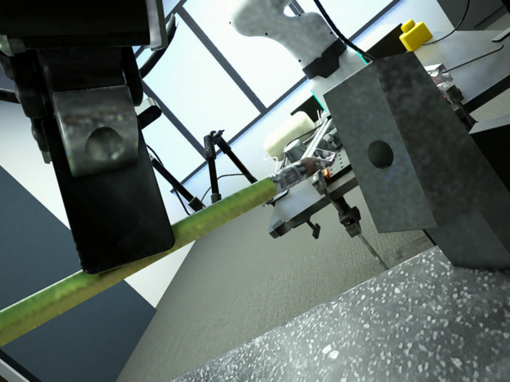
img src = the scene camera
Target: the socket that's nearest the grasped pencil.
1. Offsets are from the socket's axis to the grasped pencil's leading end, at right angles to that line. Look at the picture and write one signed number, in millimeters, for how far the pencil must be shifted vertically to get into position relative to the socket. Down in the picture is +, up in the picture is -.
+7 mm
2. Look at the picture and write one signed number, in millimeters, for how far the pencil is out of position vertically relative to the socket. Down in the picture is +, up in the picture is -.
-7 mm
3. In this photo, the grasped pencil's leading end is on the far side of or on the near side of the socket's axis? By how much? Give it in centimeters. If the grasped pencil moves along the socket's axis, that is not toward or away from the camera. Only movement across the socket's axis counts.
far side, 0.1 cm
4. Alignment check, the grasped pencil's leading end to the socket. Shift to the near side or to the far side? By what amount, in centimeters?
near side, 0.1 cm
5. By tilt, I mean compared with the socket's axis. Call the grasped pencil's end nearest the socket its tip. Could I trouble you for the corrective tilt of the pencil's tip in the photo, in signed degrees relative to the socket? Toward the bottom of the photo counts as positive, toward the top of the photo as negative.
+4°
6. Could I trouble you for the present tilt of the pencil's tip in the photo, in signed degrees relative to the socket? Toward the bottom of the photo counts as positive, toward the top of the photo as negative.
-4°
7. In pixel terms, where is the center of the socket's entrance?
(380, 154)
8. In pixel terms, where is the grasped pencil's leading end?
(310, 165)
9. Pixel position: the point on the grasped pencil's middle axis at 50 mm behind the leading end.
(189, 229)
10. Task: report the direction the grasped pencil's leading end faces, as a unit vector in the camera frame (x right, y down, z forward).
[0.78, -0.40, 0.48]
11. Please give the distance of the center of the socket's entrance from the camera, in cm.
14.8 cm
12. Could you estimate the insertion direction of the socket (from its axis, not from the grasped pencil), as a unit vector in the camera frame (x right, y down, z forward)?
[0.81, -0.33, 0.48]
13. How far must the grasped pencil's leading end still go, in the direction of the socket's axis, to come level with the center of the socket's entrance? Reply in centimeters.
3.4 cm
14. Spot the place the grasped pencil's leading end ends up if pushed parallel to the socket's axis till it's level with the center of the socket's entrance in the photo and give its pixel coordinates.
(372, 140)
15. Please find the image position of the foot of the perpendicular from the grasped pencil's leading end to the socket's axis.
(319, 182)
